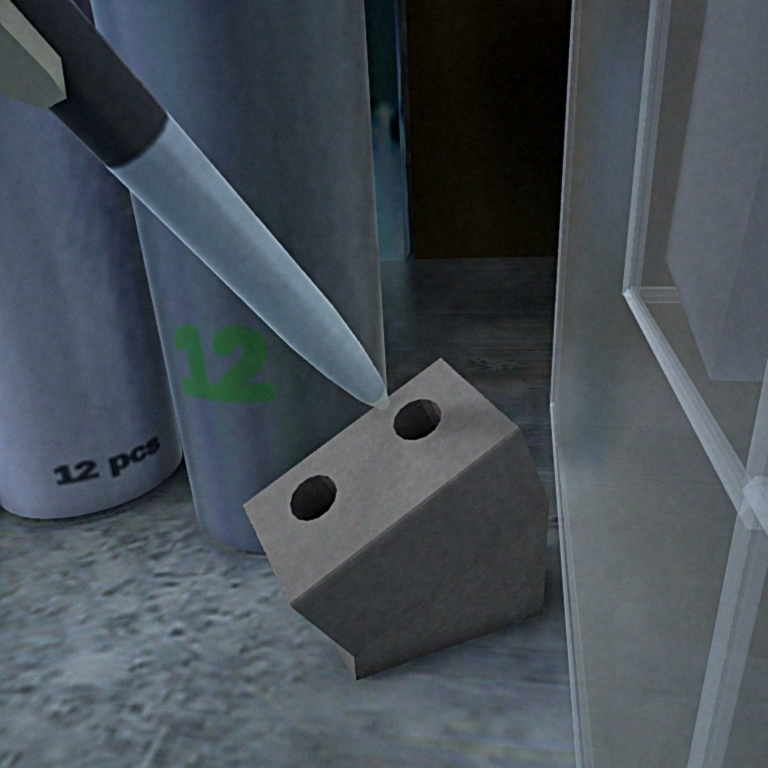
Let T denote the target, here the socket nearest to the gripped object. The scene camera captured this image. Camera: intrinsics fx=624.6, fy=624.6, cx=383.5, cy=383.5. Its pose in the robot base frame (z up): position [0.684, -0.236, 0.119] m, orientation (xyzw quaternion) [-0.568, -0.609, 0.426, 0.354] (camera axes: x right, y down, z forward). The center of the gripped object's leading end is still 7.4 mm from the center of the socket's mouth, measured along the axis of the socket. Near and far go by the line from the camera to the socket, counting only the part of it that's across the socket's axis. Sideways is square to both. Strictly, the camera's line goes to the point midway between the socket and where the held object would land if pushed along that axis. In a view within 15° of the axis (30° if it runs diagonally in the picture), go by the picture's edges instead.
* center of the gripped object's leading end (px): (384, 404)
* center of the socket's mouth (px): (417, 419)
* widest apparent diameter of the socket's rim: 51 px
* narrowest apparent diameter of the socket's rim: 37 px
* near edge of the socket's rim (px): (427, 435)
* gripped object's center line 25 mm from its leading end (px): (325, 341)
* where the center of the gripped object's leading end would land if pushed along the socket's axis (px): (396, 424)
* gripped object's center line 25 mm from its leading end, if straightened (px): (334, 324)
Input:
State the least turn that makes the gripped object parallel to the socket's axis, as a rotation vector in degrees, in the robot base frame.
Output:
[-4, -8, -1]
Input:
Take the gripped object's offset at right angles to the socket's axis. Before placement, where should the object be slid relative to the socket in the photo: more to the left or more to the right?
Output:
It should be slid more to the right.
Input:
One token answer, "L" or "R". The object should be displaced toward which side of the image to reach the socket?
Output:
R
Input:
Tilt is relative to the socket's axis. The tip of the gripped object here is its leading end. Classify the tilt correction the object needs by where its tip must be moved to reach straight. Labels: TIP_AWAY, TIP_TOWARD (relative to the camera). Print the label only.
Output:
TIP_TOWARD
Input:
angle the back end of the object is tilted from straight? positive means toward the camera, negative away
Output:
+6°
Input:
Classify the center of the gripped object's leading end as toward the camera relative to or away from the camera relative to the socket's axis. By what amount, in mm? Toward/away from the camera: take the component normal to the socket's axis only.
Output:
1.9 mm away
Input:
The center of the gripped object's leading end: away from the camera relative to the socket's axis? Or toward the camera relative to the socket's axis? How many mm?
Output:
1.9 mm away
